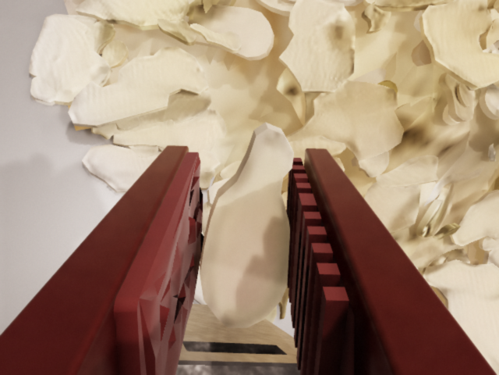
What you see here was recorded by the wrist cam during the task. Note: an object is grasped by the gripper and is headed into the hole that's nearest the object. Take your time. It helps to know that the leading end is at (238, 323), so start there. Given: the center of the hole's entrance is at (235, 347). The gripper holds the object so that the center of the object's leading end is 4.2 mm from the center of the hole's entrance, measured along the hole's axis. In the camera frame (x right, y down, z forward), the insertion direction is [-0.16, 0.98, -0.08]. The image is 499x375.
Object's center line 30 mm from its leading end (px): (265, 156)
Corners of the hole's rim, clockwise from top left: (179, 340), (275, 344), (289, 354), (187, 351)
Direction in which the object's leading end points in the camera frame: [-0.15, 0.96, 0.25]
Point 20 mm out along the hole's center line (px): (252, 233)
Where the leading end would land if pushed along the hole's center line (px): (235, 347)
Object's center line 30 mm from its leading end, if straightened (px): (265, 155)
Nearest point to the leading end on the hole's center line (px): (238, 323)
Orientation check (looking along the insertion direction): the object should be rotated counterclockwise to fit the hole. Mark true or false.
True
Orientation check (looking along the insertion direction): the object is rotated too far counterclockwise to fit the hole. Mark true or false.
False
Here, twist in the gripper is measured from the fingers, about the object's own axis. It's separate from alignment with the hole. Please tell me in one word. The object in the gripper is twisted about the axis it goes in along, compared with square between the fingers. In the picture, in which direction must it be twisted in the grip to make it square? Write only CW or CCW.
CW
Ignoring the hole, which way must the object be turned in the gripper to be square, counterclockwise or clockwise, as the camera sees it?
It must be turned clockwise in the gripper.
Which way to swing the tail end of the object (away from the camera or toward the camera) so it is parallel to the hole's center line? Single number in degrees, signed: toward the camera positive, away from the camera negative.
-19.0
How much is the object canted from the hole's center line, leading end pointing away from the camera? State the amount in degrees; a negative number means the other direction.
+19.0
